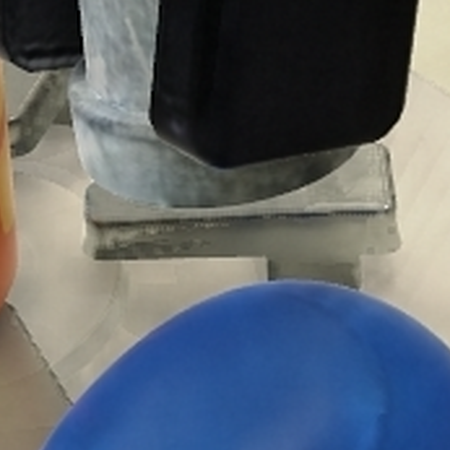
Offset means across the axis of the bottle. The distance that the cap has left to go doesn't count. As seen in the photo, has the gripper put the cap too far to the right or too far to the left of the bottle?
It has put it too far to the left.
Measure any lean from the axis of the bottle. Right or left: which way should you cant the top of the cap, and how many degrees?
Right, 4.4 degrees
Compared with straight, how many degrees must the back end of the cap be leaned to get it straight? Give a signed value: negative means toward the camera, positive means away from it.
-10.9°
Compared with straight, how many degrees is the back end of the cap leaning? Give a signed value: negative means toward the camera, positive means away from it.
+10.9°
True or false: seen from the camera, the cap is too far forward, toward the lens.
False
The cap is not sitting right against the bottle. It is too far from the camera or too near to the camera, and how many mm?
Too far from the camera, by 7.3 mm.
